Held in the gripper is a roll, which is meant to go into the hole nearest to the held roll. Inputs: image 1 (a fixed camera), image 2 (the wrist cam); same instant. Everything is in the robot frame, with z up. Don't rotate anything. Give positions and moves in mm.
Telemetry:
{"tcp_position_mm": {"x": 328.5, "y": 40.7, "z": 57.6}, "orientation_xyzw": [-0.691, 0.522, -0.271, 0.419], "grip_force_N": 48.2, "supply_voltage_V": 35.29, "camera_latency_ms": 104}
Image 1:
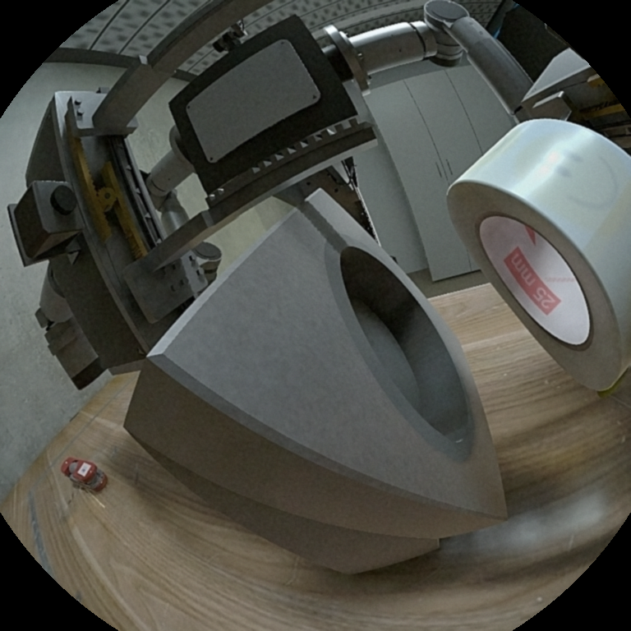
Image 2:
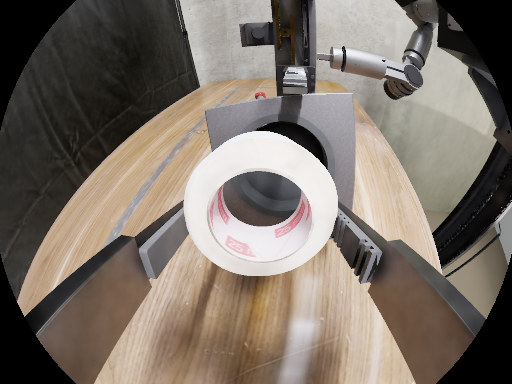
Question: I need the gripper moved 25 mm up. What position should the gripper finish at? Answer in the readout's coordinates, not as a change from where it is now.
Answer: {"x": 328.5, "y": 40.7, "z": 82.6}
